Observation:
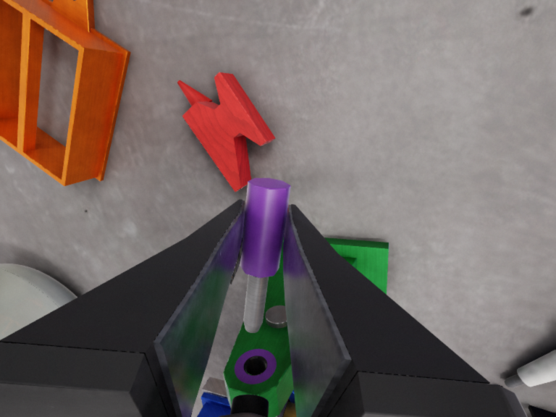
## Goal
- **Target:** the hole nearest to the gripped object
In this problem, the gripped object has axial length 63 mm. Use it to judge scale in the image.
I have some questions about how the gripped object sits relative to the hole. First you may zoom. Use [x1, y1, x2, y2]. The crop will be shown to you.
[170, 260, 310, 400]
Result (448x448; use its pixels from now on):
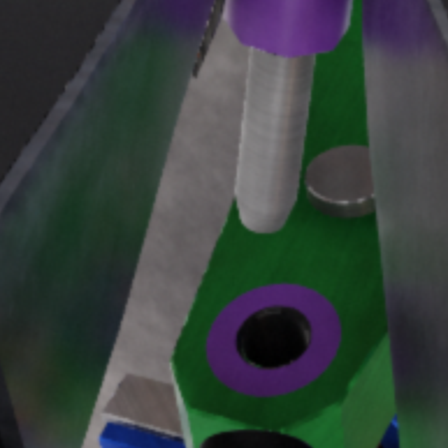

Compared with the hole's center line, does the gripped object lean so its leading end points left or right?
left

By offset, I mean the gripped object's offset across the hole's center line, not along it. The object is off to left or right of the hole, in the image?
Right

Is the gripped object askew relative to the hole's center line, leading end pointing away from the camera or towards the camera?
away

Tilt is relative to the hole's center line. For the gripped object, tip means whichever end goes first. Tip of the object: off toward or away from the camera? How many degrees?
Away, 3°

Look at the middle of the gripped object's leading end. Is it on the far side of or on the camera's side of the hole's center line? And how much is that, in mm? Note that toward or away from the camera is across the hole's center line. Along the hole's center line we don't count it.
far side, 3 mm

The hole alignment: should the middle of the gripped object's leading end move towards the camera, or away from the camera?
towards
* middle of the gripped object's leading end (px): (263, 218)
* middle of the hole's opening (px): (273, 337)
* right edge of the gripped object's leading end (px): (288, 217)
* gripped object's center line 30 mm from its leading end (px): (287, 18)
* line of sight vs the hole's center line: 44°
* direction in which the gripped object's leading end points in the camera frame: [-0.13, 0.94, 0.32]
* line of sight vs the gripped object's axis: 49°
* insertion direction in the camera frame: [0.09, 0.94, 0.32]
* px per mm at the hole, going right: 7.6
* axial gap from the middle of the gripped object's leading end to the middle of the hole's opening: 17 mm
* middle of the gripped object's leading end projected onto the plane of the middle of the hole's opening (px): (278, 319)
